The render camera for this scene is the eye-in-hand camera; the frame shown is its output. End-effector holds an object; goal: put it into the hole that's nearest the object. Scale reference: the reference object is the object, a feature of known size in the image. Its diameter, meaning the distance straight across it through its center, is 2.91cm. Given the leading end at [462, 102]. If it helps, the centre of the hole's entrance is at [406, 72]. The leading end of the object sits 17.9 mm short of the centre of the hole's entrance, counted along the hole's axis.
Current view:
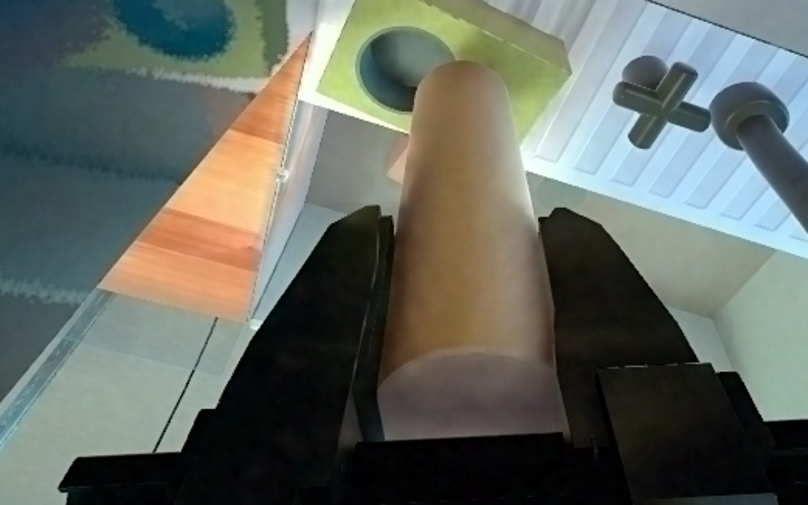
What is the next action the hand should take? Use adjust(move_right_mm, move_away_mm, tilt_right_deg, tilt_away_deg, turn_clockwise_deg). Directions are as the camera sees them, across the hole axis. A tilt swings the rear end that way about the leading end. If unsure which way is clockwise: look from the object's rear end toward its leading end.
adjust(-19.6, 4.5, -4, 5, 0)
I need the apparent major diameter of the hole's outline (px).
96 px
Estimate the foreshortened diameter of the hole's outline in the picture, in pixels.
81 px
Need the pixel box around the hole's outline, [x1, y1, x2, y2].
[359, 29, 454, 112]
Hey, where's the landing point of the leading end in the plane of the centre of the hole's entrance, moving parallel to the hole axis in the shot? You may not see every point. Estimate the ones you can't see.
[465, 73]
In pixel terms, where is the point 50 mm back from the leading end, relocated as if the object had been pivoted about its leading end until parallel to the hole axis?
[448, 231]
